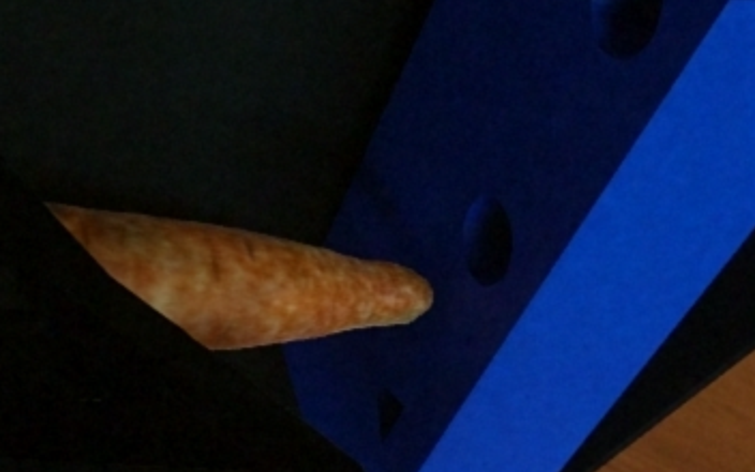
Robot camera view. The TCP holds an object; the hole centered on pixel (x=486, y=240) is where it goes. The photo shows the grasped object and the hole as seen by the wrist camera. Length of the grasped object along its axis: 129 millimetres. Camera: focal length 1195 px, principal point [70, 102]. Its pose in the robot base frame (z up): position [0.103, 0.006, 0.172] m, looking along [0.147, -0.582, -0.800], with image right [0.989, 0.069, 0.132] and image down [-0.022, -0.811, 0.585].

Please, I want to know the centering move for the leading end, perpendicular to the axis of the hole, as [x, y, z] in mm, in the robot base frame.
[1.3, 16.1, 4.8]
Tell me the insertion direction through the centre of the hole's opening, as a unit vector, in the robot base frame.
[1.00, -0.08, 0.00]
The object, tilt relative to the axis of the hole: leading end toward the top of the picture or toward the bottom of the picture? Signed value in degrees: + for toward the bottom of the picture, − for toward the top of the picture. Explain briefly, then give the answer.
Leading end at [430, 295]
30 mm back along its center line: [259, 290]
If it were straight, that would be at [251, 292]
The difference has a component of 2.0 px toward the top of the picture
At about 6.6 px/mm, that's 2.0 / 6.6 = 0.3 mm
Its rear end leans asin(0.3 / 30) = 1° that way, so its leading end points toward the bottom of the picture
Answer: +1
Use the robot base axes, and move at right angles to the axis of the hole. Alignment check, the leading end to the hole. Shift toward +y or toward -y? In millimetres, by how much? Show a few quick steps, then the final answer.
Move toward the bottom of the picture ≈ -8.5 mm, along [-0.06, -0.73, 0.68]
Move further from the camera ≈ -14.6 mm, along [-0.06, -0.68, -0.73]
y: -8.5 × -0.73 + -14.6 × -0.68 = 16.1 mm
Answer: +y, 16.1 mm
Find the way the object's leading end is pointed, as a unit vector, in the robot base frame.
[0.99, -0.16, -0.07]
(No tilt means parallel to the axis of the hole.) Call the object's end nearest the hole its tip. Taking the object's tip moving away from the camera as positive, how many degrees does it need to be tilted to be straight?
-6°
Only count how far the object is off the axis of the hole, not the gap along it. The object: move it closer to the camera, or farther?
Closer
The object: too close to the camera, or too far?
Too far
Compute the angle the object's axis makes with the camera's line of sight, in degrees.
56°
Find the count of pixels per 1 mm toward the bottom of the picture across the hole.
6.8
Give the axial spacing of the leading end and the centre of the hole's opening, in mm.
1.4 mm
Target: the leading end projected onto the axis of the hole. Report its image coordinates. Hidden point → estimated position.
[477, 239]
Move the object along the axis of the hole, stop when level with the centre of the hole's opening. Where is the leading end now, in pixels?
[439, 295]
